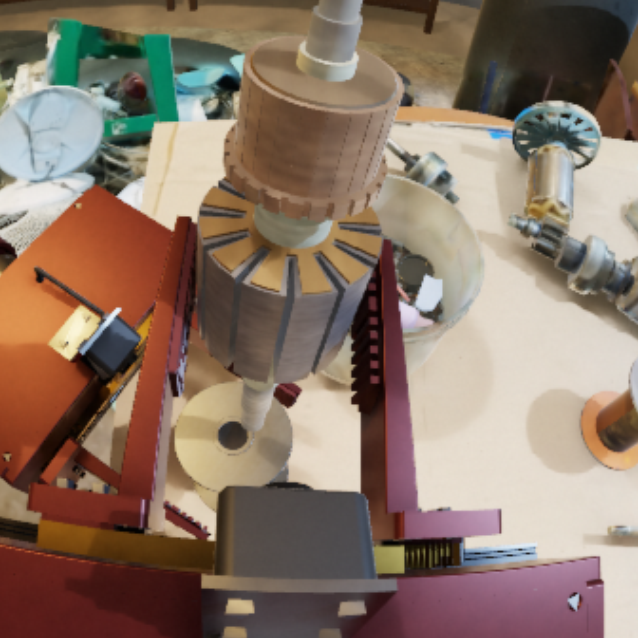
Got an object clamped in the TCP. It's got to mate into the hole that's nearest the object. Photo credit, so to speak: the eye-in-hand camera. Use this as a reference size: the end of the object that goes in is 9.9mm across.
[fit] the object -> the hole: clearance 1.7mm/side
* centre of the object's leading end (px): [252, 422]
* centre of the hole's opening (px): [233, 435]
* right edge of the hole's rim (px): [247, 433]
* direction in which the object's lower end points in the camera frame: [-0.18, 0.57, 0.80]
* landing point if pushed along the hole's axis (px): [253, 433]
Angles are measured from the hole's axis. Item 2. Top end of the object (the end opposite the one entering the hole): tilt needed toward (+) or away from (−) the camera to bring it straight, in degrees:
2°
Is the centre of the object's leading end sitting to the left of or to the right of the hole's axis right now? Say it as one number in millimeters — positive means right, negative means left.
9.2
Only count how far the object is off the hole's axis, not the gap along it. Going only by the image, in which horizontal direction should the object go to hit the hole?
Leftward
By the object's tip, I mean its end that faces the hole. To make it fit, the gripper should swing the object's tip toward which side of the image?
Right
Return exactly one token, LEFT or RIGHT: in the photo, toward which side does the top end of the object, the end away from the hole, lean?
RIGHT
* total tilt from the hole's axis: 7 deg
